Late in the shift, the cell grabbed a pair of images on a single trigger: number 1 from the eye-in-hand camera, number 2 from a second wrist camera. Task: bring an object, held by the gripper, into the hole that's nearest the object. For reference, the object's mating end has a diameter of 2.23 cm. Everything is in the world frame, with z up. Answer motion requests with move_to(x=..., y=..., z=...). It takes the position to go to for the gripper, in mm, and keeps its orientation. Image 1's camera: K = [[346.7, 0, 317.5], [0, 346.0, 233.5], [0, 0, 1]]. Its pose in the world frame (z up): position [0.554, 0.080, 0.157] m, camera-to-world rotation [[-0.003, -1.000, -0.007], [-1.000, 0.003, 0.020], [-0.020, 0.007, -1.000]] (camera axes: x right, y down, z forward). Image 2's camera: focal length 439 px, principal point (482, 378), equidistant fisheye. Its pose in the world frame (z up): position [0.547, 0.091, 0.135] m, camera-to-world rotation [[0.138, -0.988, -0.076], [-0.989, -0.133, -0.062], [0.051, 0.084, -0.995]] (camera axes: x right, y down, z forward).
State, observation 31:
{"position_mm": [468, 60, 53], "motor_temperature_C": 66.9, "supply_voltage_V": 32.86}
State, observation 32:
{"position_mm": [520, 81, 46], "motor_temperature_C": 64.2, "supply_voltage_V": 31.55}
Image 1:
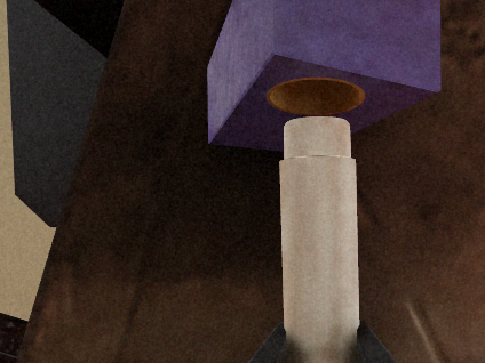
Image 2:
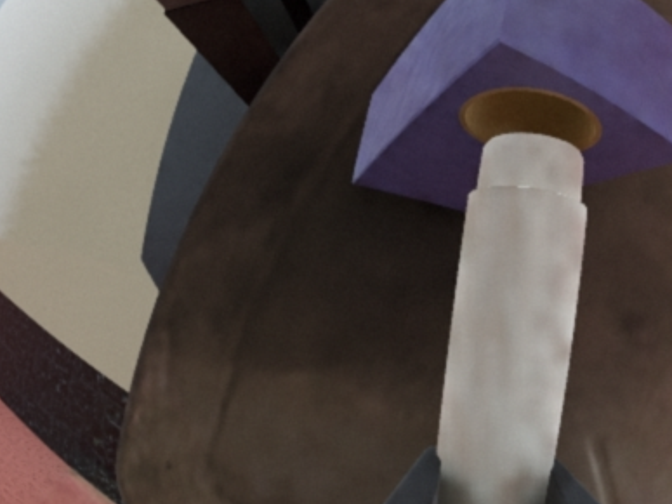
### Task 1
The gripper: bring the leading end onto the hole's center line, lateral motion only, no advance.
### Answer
move_to(x=520, y=81, z=37)
